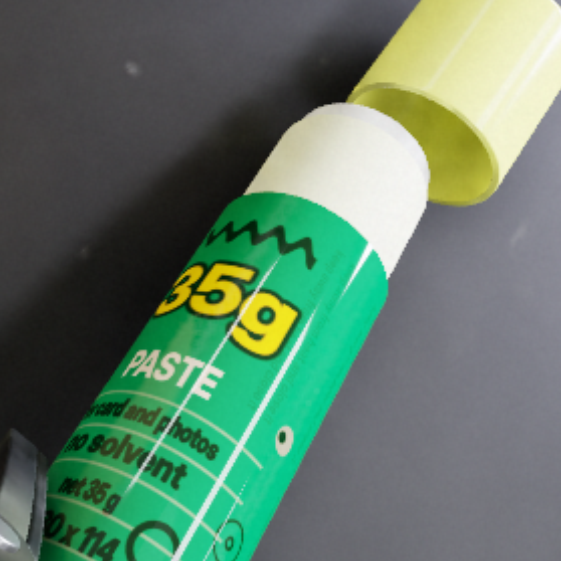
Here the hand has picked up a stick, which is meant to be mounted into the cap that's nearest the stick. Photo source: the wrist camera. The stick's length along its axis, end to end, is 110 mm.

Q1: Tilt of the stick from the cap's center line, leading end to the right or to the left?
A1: Left

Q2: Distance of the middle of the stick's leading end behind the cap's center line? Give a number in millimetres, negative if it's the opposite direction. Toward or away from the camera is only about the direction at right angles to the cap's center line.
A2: -0.6

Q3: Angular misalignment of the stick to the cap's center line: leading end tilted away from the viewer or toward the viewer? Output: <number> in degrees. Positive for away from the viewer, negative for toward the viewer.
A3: 12

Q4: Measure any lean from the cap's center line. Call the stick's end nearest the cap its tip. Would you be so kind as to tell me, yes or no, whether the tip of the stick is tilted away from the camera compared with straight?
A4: Yes

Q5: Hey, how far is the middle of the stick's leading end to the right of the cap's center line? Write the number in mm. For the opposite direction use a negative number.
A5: -6.9

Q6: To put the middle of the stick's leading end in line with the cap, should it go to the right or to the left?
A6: Right

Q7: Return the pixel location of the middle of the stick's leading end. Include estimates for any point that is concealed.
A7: (361, 159)

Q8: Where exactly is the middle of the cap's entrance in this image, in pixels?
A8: (418, 147)

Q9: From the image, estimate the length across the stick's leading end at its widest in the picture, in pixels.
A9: 144 px

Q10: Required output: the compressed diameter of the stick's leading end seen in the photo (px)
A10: 100 px

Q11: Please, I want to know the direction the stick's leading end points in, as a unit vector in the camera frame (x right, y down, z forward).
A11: [0.48, -0.73, 0.48]

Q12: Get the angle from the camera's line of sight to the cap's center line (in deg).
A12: 57 degrees

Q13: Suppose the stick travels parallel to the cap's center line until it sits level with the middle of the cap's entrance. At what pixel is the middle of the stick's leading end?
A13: (386, 124)
